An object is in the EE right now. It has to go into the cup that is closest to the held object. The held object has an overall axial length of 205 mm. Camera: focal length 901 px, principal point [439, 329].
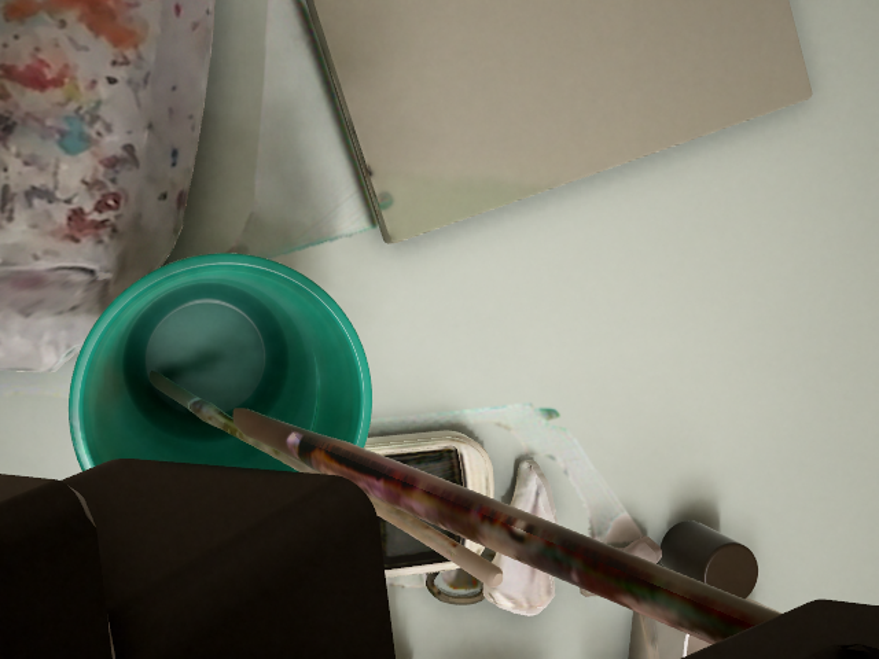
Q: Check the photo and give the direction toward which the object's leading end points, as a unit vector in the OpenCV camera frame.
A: [-0.57, -0.08, 0.82]
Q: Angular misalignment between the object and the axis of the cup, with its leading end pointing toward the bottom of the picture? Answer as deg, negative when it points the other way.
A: -1
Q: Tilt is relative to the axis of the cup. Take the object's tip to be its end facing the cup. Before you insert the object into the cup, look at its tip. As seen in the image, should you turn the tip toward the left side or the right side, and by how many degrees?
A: The right side, 18 degrees
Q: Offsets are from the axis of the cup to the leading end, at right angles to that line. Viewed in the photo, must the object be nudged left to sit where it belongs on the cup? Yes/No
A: Yes
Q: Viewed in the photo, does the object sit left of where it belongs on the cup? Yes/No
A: No
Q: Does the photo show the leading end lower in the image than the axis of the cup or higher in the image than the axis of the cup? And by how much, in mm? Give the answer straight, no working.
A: Lower, 0.4 mm
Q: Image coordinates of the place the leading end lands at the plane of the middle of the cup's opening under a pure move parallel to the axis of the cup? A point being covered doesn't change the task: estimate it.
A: [231, 407]
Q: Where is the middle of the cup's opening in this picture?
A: [226, 406]
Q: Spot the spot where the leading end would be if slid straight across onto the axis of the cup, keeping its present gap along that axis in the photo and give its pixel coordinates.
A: [229, 416]
